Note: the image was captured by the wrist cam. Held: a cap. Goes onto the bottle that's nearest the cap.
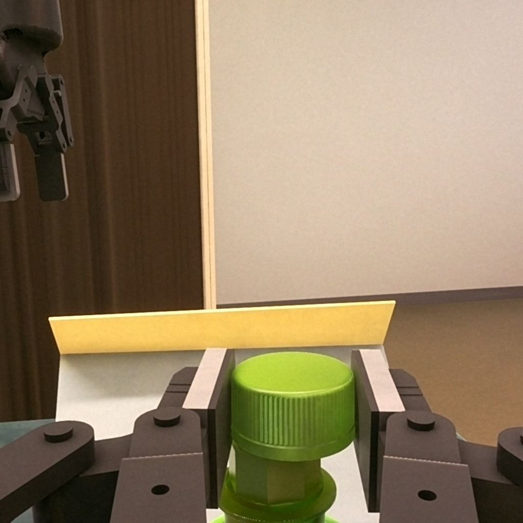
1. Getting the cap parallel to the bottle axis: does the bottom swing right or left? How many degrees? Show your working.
Bottom at (292, 431)
10 mm back along its center line: (292, 392)
If it were straight, that would be at (292, 392)
The difference has a component of 0.1 px left
At about 4.13 px/mm, that's 0.1 / 4.13 = 0.0 mm
Its rear end leans asin(0.0 / 10) = 0° that way
Answer: 0°
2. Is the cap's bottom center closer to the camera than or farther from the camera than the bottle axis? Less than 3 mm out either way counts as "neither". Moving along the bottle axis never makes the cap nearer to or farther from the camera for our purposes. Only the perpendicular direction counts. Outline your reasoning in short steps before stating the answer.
Bottom at (292, 431), bottle at (274, 438)
Gap along the axis ≈ 7.9 mm
Pushed straight on, it lands at (292, 461)
Its miss has a component of 22.9 px closer to the camera
Scale that way ≈ 1.86 px/mm
Offset = 22.9 / 1.86 = 12.3 mm
Answer: Closer
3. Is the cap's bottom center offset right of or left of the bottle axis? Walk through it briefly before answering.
Bottom at (292, 431), bottle at (274, 438)
Gap along the axis ≈ 7.9 mm
Pushed straight on, it lands at (292, 461)
Its miss has a component of 18.6 px right
Scale that way ≈ 3.89 px/mm
Offset = 18.6 / 3.89 = 4.8 mm
Answer: Right
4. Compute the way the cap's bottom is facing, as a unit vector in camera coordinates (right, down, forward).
[0.01, 0.98, 0.18]
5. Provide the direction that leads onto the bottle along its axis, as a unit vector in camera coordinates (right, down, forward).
[0.01, 0.98, 0.18]
